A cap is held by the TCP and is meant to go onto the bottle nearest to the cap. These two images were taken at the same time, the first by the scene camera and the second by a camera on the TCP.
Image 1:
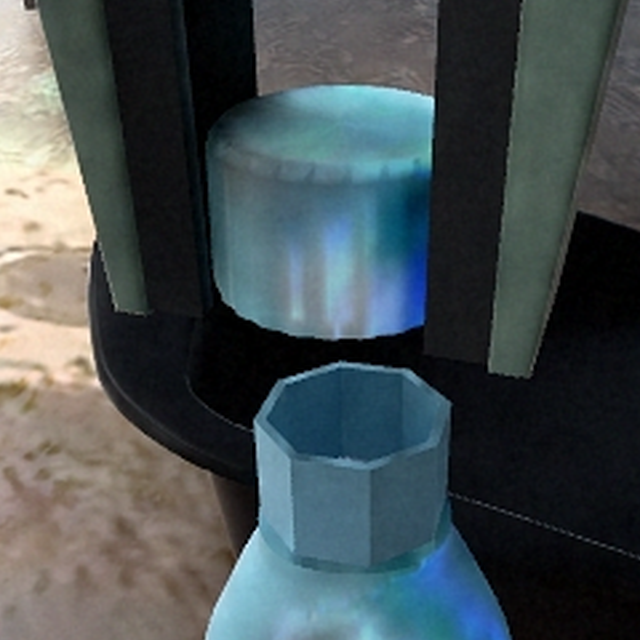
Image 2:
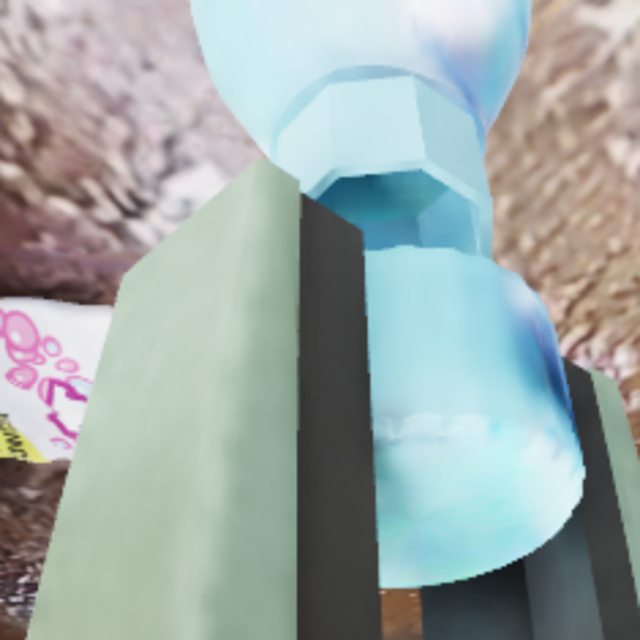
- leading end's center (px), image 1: (341, 277)
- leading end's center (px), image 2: (398, 352)
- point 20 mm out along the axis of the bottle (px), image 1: (352, 275)
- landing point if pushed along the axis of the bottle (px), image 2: (385, 227)
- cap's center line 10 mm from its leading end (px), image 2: (407, 433)
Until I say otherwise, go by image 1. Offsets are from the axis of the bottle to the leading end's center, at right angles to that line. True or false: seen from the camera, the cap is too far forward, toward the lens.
False
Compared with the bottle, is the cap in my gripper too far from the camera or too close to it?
It's too far from the camera.
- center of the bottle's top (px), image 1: (353, 411)
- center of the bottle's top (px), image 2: (387, 244)
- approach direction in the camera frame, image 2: [-0.06, -0.62, 0.78]
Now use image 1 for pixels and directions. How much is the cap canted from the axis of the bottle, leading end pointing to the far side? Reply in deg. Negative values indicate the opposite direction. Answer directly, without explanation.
1
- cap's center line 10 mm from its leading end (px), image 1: (341, 202)
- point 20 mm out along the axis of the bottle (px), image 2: (401, 379)
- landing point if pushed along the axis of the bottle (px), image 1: (343, 401)
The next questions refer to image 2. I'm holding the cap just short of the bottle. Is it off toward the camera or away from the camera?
It's off toward the camera.
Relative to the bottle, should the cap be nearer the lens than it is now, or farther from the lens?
Farther
